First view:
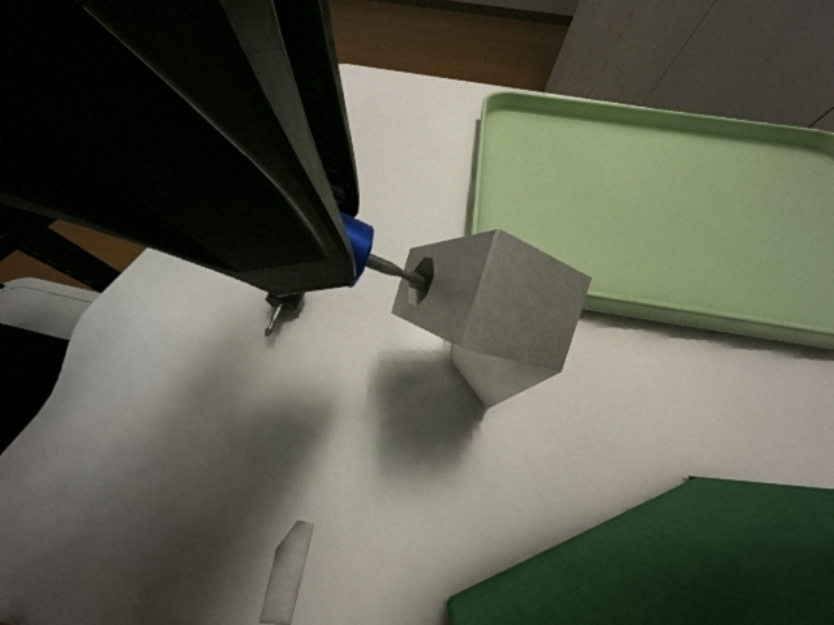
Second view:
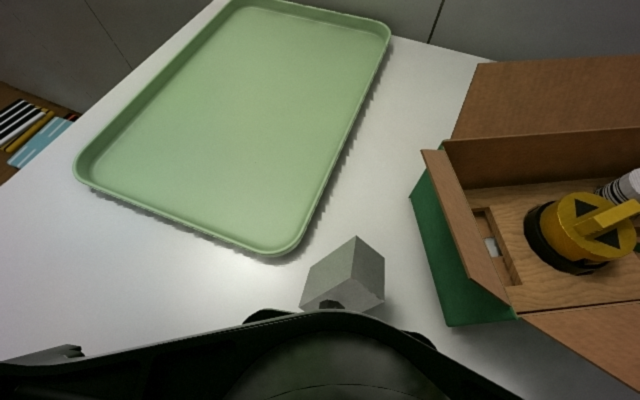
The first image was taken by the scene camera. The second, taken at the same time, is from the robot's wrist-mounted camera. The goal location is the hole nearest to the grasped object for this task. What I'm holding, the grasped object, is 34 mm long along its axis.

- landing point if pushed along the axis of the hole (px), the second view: [336, 306]
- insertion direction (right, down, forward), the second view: [0.20, -0.56, 0.80]

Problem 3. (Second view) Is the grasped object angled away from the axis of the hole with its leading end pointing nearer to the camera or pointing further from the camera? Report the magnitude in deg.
further, 1.2°
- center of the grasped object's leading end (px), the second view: [336, 307]
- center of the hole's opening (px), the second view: [331, 308]

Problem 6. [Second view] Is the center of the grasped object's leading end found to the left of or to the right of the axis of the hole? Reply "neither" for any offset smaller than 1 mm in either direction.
right

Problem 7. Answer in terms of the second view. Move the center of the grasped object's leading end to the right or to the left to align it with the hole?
left
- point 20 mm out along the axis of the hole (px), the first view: [360, 261]

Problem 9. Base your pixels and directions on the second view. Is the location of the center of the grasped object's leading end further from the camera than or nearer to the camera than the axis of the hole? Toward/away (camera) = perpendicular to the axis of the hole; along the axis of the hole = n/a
nearer
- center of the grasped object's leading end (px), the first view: [423, 281]
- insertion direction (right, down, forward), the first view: [0.87, 0.25, 0.43]
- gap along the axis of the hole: 0.9 mm
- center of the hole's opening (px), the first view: [420, 281]
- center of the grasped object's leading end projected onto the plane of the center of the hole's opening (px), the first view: [425, 282]
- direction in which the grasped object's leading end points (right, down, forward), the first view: [0.86, 0.28, 0.43]
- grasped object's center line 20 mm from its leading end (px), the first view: [361, 257]
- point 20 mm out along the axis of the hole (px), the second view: [326, 339]

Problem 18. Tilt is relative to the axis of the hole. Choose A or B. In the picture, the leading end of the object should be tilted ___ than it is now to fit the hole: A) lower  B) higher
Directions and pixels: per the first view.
B
